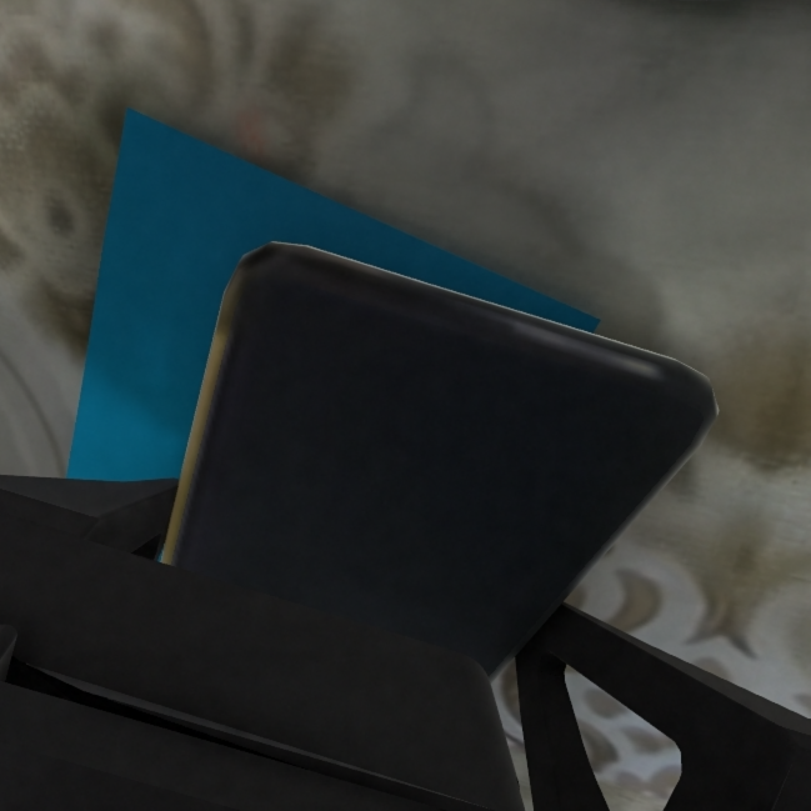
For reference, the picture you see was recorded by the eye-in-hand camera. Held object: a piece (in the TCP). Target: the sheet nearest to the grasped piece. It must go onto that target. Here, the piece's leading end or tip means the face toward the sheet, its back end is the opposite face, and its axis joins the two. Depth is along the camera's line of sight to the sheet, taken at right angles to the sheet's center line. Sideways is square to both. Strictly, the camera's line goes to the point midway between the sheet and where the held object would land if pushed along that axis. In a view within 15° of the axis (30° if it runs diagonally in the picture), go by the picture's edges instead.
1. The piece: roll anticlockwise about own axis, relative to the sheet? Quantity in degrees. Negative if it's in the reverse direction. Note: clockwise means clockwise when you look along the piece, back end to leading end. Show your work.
Across its leading end, its midline runs from [175, 531] to [513, 635]
Matched to the sheet, that would run from [176, 529] to [512, 636]
So it's rolled about 1° anticlockwise
Answer: 1
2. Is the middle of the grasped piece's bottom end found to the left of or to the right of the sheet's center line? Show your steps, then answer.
Leading end at [346, 584], sheet at [256, 474]
Gap along the axis ≈ 13.5 mm
Pushed straight on, it lands at [363, 545]
Its miss has a component of 127.8 px to the right
Scale that way ≈ 4.03 px/mm
Offset = 127.8 / 4.03 = 31.7 mm
Answer: Right
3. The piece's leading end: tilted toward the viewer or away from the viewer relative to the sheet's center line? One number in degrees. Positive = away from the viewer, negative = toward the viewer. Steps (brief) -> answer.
Leading end at [346, 584]
10 mm back along its center line: [340, 621]
If it were straight, that would be at [332, 615]
The difference has a component of 1.8 px away from the viewer
At about 3.11 px/mm, that's 1.8 / 3.11 = 0.6 mm
Its back end leans asin(0.6 / 10) = 3° that way, so its leading end points toward the viewer
Answer: -3
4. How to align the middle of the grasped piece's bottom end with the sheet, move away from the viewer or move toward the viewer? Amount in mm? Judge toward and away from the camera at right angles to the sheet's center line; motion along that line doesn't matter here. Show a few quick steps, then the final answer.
Leading end at [346, 584], sheet at [256, 474]
Gap along the axis ≈ 13.5 mm
Pushed straight on, it lands at [363, 545]
Its miss has a component of 7.4 px away from the viewer
Scale that way ≈ 2.97 px/mm
Offset = 7.4 / 2.97 = 2.5 mm
Answer: 2.5 mm toward
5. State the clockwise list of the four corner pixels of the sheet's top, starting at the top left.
[124, 105], [605, 318], [351, 737], [45, 568]
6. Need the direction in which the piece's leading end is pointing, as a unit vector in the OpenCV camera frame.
[0.14, -0.55, 0.82]
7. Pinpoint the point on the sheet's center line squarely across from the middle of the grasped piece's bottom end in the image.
[233, 507]
